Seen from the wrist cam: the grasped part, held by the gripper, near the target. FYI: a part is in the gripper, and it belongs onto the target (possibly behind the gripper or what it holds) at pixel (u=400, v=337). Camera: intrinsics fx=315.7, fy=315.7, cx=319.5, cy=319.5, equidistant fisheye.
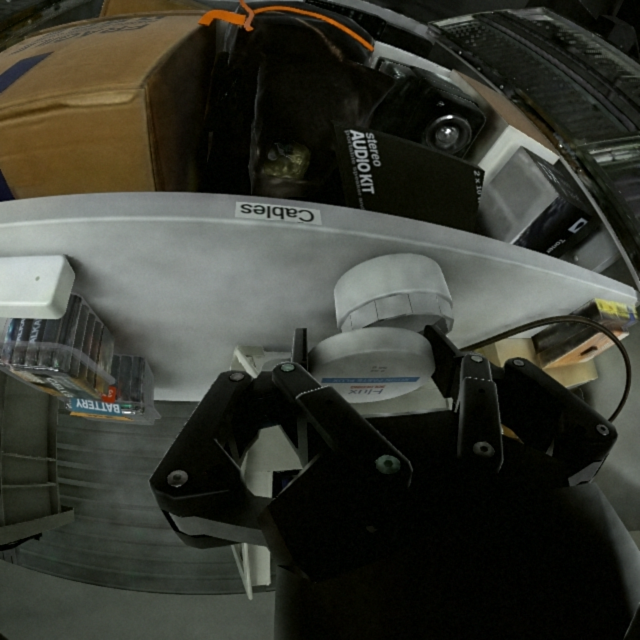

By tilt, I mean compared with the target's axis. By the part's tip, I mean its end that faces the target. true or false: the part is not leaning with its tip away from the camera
false

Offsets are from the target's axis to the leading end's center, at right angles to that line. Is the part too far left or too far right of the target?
left
